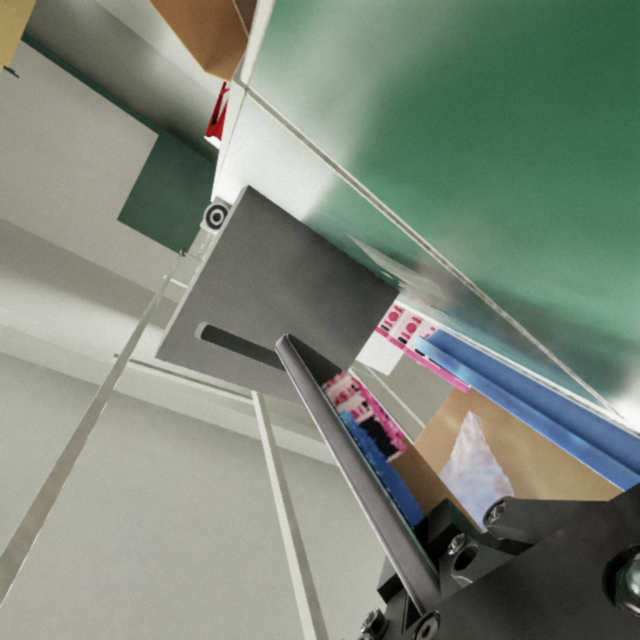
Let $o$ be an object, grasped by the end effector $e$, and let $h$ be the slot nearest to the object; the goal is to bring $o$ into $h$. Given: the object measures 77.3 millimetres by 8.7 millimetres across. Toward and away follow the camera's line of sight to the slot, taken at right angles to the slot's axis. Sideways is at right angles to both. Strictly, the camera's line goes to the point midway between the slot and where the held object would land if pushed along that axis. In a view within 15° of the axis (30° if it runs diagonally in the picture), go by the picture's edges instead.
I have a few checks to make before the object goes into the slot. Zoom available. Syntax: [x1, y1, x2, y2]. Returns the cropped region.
[140, 170, 510, 540]
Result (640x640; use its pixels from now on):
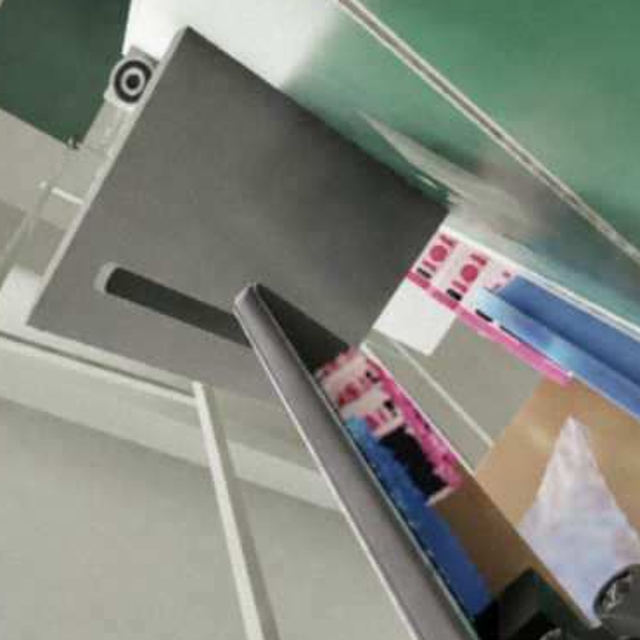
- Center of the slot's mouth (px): [215, 320]
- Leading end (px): [316, 336]
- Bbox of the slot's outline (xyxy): [101, 265, 307, 365]
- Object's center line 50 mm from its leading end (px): [407, 464]
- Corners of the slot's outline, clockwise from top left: [115, 265], [307, 345], [294, 365], [101, 290]
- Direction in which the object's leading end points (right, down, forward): [-0.43, -0.50, 0.75]
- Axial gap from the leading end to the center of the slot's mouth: 3.08 cm
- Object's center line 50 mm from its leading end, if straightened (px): [392, 445]
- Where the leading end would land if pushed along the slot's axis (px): [287, 295]

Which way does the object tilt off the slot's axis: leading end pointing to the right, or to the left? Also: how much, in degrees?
Left, 2°

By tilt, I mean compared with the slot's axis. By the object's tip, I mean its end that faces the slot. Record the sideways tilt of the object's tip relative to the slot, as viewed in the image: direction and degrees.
Left, 2°

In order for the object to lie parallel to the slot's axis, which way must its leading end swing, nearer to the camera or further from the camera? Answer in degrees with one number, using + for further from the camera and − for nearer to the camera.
12

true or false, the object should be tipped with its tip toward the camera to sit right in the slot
false

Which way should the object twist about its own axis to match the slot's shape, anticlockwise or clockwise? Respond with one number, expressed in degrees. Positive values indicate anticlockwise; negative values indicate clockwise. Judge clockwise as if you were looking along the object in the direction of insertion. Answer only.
11

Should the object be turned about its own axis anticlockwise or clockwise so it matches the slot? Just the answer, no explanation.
Anticlockwise
